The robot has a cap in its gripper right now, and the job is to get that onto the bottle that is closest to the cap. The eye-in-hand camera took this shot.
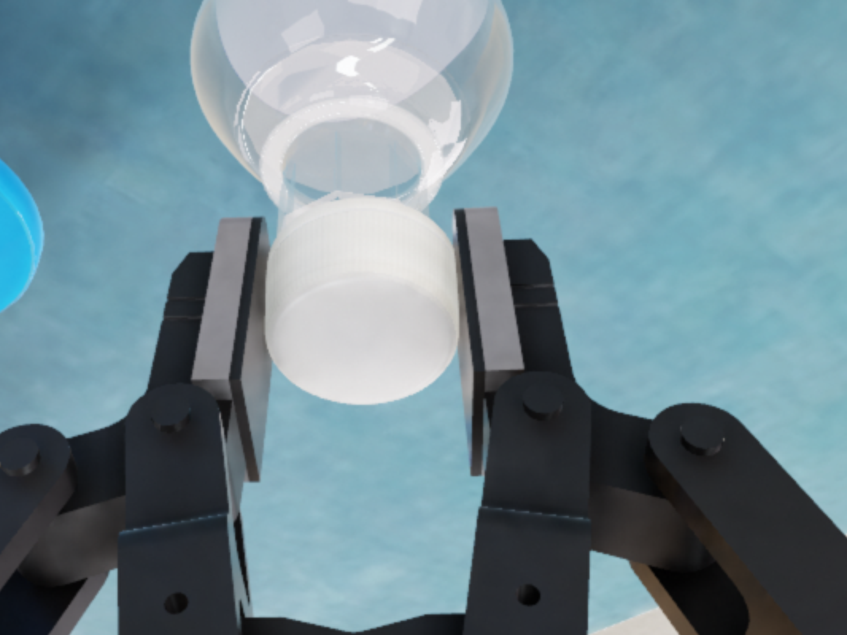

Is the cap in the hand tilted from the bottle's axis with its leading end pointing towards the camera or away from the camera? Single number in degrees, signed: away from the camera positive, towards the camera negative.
7.4

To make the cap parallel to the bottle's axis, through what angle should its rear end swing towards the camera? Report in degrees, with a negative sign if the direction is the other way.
-7.4

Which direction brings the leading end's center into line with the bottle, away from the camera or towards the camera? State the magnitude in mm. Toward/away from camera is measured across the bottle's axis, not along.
towards, 3 mm

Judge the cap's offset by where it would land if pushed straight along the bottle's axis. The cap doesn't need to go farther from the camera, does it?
No, it doesn't.
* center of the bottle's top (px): (352, 245)
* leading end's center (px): (362, 270)
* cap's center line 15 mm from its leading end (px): (361, 336)
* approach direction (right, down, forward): [0.00, -0.76, 0.64]
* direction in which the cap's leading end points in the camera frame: [0.02, -0.68, 0.74]
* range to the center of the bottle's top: 17.6 cm
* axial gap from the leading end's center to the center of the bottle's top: 3 mm
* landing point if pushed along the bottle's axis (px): (362, 256)
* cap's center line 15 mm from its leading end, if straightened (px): (363, 344)
